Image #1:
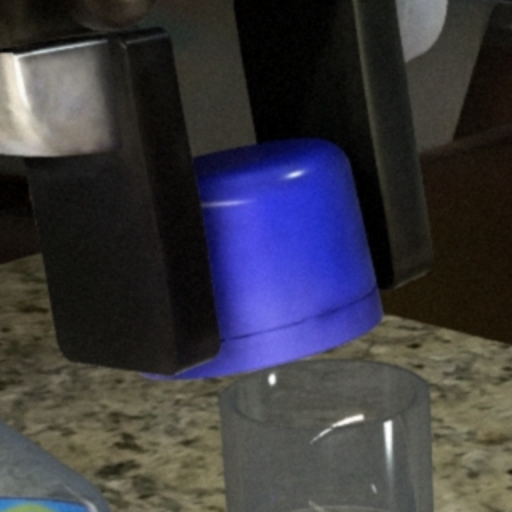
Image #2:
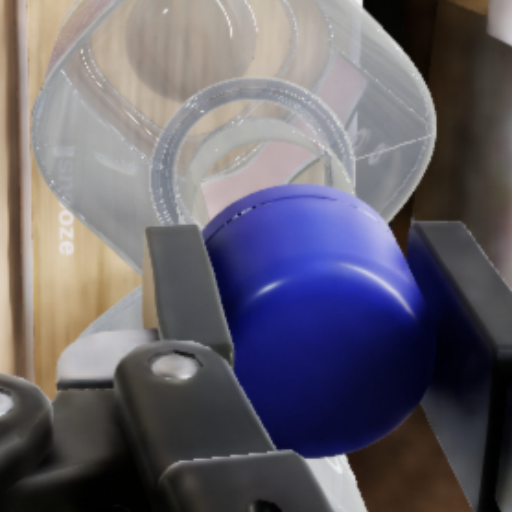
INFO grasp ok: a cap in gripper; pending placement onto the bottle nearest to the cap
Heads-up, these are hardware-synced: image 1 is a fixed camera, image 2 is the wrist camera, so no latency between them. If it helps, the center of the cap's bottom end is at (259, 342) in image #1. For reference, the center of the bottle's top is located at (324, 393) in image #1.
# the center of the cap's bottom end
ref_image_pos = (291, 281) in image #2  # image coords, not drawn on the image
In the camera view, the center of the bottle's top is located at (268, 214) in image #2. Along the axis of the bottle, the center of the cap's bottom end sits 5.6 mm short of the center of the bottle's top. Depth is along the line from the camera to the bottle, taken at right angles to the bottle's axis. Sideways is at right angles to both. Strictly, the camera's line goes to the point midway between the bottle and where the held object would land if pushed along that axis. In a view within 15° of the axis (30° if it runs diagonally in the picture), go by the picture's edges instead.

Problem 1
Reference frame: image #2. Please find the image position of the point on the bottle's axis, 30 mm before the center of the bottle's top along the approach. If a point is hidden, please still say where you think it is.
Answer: (300, 285)
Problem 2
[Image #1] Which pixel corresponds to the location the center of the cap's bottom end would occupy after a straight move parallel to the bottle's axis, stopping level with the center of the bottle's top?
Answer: (262, 385)
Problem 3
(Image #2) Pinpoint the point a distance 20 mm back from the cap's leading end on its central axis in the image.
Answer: (318, 362)
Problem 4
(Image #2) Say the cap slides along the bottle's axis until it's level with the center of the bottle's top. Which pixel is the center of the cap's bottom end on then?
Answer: (285, 268)
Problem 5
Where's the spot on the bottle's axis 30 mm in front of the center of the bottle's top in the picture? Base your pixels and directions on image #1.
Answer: (312, 147)
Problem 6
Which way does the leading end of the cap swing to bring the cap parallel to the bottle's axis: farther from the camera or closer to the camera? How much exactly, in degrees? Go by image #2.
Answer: Farther, 11°
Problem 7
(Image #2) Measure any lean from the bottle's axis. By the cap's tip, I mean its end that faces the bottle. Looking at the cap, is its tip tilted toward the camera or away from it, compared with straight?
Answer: toward
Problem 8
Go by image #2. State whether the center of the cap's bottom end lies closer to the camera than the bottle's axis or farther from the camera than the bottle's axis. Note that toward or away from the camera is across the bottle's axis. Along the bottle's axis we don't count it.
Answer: Farther
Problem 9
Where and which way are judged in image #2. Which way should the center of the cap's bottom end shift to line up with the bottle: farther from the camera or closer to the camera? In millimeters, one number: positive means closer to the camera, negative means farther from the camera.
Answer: 8
